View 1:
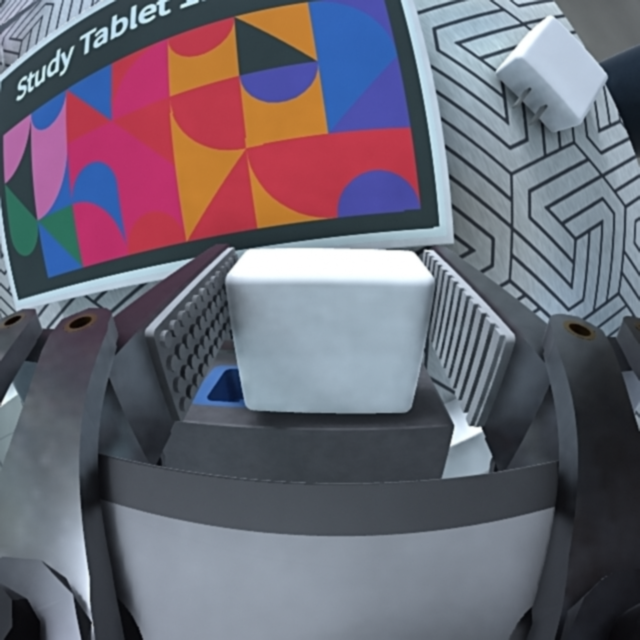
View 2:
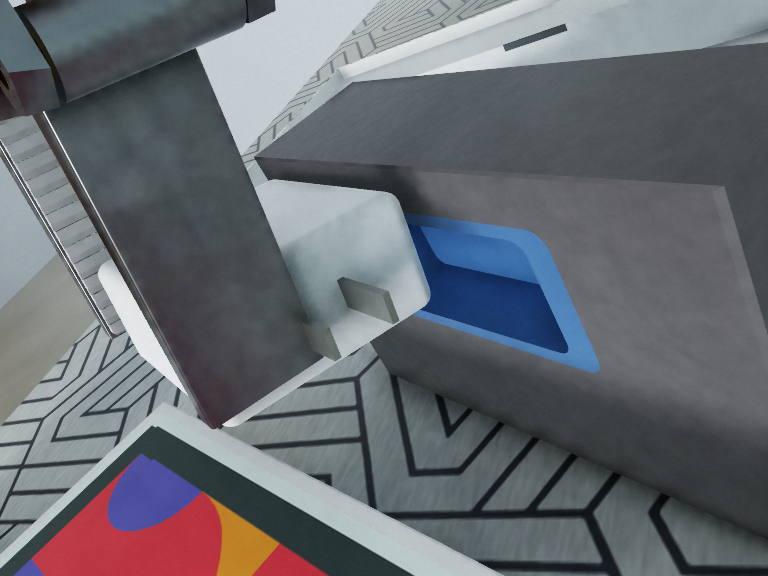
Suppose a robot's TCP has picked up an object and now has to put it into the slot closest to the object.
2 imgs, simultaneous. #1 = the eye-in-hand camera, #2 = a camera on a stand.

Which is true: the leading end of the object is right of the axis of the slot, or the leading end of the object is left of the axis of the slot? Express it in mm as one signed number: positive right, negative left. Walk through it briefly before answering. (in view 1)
Leading end at (328, 391), slot at (283, 385)
Gap along the axis ≈ 6.1 mm
Pushed straight in, it lands at (328, 405)
Its miss has a component of 43.9 px right
Scale that way ≈ 2.51 px/mm
Offset = 43.9 / 2.51 = 17.5 mm
Final answer: +17.5
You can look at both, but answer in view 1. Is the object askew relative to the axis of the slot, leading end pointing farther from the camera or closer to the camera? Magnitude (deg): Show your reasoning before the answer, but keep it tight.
If it were straight, the object would be seen about 59° from end-on
It's seen about 49° from end-on
Its rear end leans 59 - 49 = 10° closer to the camera, so its leading end points farther from the camera
Final answer: Farther, 10 degrees
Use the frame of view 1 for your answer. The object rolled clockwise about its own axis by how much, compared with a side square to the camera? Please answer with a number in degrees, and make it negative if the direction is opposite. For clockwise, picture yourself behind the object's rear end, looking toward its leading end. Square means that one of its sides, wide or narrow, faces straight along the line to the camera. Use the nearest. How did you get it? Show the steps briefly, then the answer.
Across its leading end, its midline runs from (252, 389) to (404, 391)
Square to the camera, that would run from (252, 389) to (404, 391)
So it's rolled about 0°
Final answer: 0
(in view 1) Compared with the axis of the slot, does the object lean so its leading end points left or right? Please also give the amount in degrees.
Left, 1 degree
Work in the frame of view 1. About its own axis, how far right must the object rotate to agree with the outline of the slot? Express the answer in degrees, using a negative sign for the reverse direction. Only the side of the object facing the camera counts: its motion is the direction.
-1
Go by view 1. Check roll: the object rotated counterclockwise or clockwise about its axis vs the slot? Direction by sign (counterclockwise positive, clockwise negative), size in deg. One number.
+1
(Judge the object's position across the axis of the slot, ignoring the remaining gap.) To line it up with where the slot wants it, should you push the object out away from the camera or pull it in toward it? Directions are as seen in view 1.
Push out
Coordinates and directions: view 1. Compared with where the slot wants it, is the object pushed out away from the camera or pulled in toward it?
Pulled in
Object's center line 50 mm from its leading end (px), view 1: (330, 260)
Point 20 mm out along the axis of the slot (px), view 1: (280, 341)
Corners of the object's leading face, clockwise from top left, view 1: (258, 369), (399, 371), (410, 415), (245, 412)
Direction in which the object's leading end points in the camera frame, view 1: [0.00, 0.88, 0.48]
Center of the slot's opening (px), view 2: (446, 277)
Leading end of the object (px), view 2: (349, 231)
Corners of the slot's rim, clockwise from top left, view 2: (343, 213), (520, 242), (573, 356), (396, 302)
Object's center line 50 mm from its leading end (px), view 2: (154, 340)
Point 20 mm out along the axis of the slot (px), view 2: (384, 336)
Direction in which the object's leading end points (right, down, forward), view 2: [0.78, -0.47, 0.41]
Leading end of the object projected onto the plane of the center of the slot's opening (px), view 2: (367, 216)
